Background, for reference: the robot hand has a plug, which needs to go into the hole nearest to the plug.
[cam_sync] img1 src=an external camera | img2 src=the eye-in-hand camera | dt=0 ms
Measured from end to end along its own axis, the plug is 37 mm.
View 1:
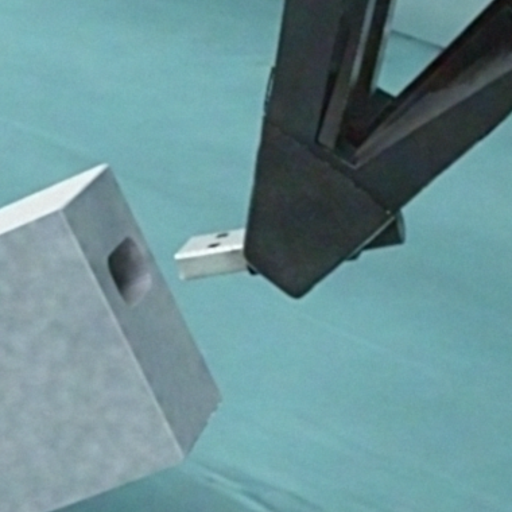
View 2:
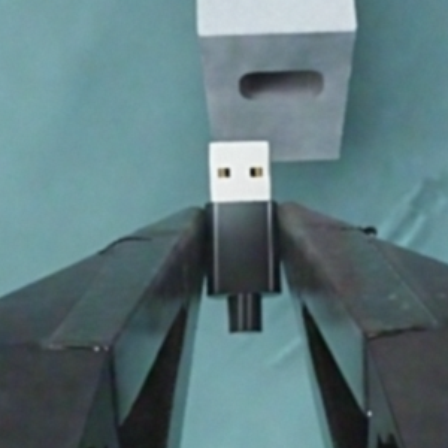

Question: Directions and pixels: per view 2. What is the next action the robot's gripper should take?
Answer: Tilt the plug's back end 13 deg toward the camera, pivoting on its leading end. Shift the plug 0.9 cm right. Then guide it straight in.

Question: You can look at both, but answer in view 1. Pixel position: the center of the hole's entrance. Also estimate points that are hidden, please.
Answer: [130, 272]

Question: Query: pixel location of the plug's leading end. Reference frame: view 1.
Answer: [187, 258]

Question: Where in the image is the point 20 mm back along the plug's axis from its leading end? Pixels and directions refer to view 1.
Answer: [301, 240]

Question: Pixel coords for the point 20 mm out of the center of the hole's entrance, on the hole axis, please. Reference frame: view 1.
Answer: [231, 230]

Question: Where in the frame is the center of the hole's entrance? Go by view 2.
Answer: [281, 85]

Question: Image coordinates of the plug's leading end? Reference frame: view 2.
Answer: [239, 146]

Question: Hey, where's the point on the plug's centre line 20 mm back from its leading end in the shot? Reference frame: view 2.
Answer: [242, 245]

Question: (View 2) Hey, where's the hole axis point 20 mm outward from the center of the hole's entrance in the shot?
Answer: [286, 171]

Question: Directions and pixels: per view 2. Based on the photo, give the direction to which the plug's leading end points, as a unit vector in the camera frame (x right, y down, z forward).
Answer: [-0.05, -0.98, 0.18]

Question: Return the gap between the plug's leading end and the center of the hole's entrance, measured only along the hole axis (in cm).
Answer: 1.4

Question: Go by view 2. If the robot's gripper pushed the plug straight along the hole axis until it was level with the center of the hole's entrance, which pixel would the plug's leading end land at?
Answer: [237, 87]

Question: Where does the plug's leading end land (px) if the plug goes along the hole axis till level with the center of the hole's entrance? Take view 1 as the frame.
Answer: [116, 287]

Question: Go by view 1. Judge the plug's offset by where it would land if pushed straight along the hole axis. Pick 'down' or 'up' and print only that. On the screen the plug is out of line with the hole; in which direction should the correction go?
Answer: up

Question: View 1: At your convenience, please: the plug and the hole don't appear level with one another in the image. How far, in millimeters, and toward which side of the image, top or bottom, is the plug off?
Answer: Toward the bottom, 2 mm
